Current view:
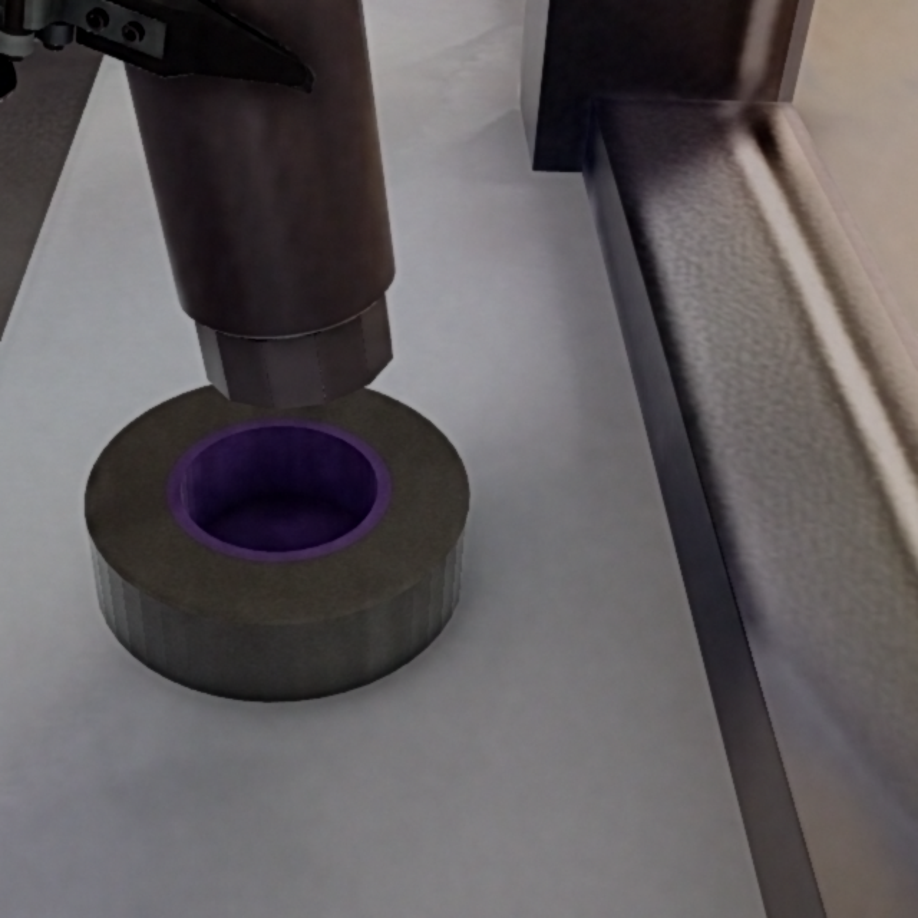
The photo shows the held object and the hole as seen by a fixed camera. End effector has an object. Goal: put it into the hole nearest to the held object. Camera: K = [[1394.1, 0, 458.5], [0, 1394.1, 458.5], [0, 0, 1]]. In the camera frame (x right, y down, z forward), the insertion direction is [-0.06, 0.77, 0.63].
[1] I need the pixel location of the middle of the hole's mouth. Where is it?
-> (279, 485)
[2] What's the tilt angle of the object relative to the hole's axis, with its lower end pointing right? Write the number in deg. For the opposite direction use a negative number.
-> 8
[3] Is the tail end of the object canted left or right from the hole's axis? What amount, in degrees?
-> 8 deg left
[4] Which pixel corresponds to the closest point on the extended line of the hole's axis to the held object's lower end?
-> (275, 335)
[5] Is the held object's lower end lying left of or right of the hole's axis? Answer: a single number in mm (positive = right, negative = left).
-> 8.4
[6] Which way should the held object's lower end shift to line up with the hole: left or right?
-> left
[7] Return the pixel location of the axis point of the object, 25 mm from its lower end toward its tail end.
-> (289, 291)
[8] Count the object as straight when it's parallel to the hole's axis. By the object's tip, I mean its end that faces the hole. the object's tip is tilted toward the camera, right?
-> yes
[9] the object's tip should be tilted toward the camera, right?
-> no
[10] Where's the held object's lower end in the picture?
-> (300, 356)
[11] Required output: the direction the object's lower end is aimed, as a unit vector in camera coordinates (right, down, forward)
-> [0.08, 0.81, 0.59]
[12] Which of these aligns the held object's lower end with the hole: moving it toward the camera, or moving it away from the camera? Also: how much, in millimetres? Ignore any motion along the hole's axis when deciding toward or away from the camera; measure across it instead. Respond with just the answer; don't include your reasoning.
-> 12.8 mm away
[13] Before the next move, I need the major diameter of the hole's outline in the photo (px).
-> 197
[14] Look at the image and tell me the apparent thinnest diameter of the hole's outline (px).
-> 125
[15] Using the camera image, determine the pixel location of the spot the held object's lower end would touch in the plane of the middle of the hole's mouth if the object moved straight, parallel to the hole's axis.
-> (303, 507)
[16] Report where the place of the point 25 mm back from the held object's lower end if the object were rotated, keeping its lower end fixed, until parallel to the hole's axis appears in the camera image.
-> (299, 293)
